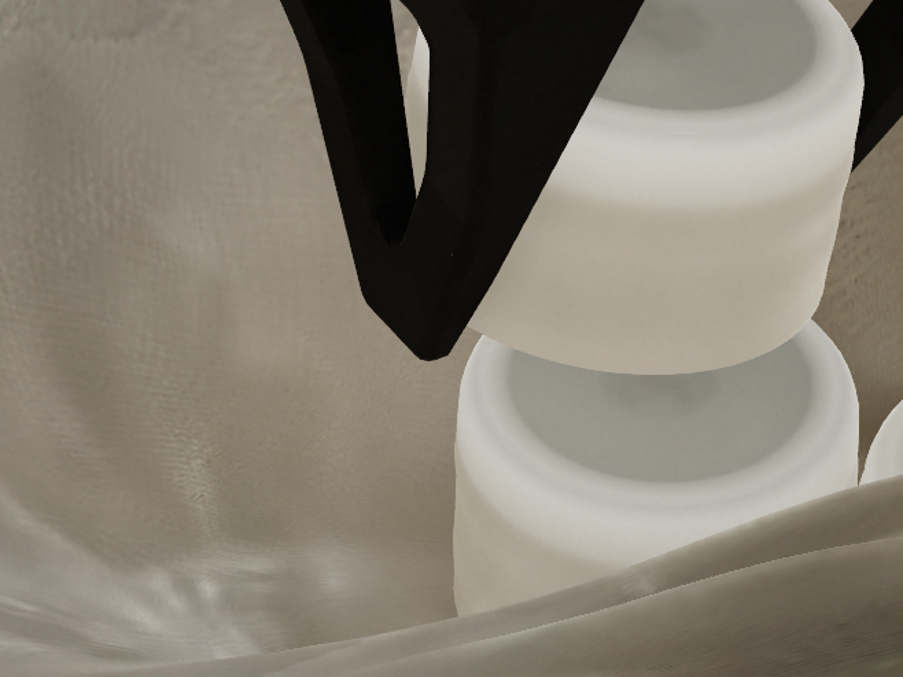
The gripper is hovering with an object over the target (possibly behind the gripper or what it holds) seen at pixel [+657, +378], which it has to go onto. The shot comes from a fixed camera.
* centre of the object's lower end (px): [606, 243]
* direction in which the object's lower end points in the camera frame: [-0.12, 0.82, 0.56]
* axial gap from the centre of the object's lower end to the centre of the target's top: 34 mm
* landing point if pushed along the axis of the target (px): [600, 449]
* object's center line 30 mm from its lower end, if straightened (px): [612, 42]
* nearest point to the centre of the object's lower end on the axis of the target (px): [665, 173]
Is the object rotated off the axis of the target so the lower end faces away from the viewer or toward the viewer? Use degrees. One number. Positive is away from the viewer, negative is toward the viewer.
-6
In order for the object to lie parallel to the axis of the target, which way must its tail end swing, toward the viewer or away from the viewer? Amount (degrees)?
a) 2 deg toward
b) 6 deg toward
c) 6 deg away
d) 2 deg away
b
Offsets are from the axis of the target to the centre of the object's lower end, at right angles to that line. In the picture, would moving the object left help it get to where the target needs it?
No
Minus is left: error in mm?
-7 mm
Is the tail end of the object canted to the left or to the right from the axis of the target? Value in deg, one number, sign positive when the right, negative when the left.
+7
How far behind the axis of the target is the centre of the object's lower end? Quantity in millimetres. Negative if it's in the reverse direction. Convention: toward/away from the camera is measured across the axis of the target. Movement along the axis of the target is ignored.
-14
